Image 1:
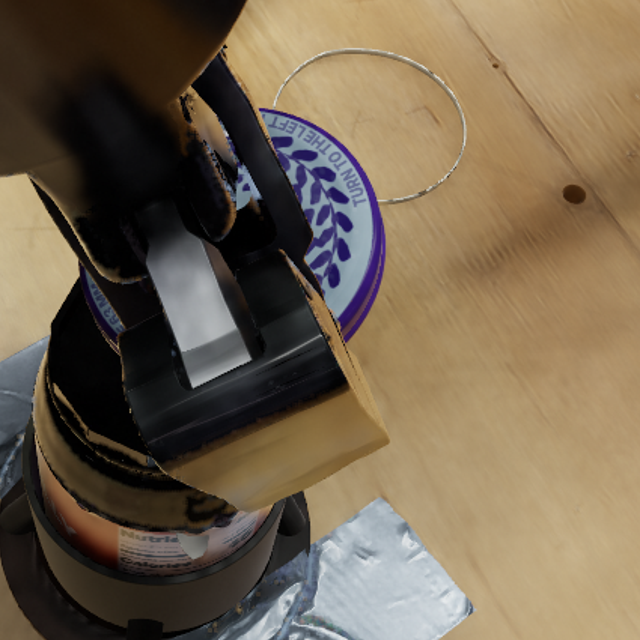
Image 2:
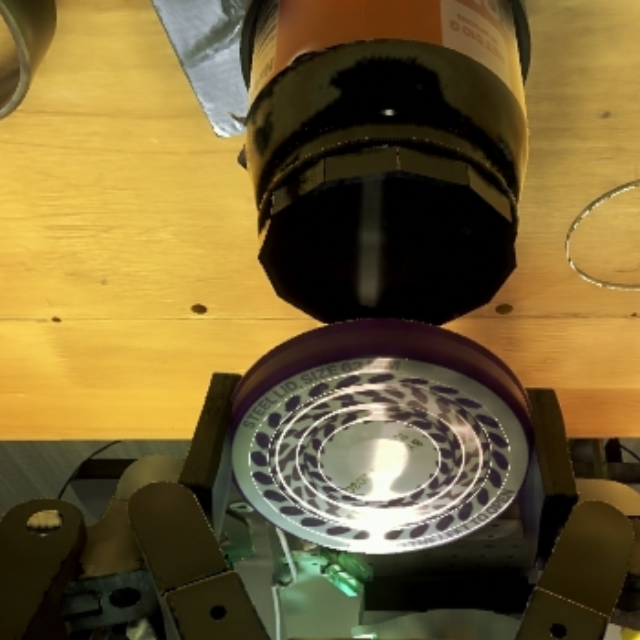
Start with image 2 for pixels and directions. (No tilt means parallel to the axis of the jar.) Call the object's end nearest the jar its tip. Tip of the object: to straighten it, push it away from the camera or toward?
Toward
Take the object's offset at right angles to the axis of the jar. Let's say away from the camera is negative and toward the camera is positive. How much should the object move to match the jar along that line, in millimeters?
+12.1 mm
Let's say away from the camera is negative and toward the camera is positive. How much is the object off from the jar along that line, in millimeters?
-12.1 mm
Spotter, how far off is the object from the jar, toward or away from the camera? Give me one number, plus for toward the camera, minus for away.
-12.1 mm
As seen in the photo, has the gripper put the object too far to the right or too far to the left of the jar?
It has put it too far to the left.
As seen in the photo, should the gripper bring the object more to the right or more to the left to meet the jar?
It should bring it more to the right.
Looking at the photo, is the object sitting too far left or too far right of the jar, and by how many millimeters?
Too far left, 2.5 mm
